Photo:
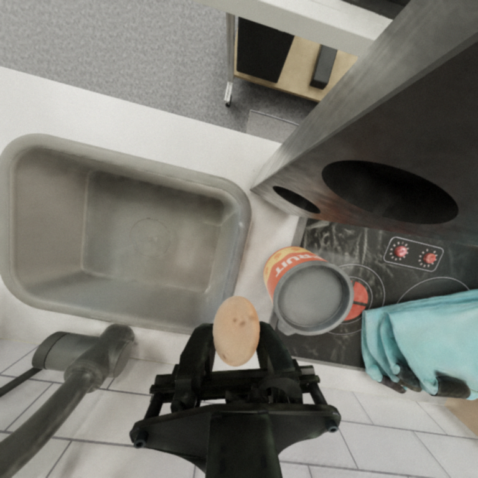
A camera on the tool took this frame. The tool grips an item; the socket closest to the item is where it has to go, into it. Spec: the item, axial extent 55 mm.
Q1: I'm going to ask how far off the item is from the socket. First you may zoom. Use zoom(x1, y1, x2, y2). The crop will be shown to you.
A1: zoom(70, 130, 330, 390)
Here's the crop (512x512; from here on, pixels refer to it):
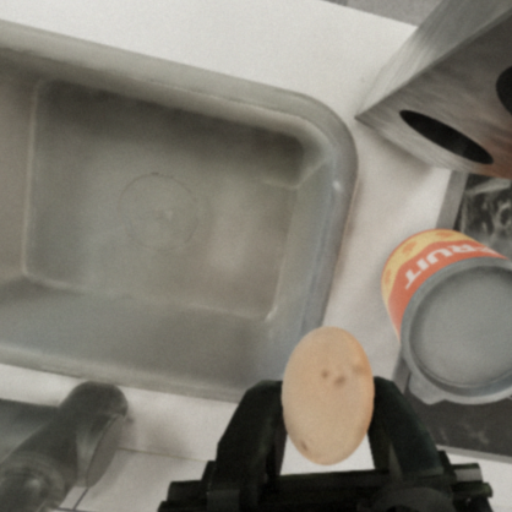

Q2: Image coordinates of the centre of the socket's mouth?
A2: (444, 138)

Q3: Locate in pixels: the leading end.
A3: (330, 329)

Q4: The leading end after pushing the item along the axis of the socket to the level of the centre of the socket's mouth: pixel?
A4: (443, 146)

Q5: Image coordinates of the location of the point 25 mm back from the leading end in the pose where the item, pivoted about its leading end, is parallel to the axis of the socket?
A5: (299, 379)

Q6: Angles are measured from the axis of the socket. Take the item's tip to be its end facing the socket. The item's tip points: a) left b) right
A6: a

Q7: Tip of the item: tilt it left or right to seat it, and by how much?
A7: Right by 27°

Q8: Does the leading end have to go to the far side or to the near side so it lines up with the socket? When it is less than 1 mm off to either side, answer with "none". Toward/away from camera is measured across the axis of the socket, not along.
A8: Near side

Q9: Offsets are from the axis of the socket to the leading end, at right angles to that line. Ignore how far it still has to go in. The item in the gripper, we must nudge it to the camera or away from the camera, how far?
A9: To the camera, 12.4 mm.

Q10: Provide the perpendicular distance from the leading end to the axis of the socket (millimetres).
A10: 12.4 mm
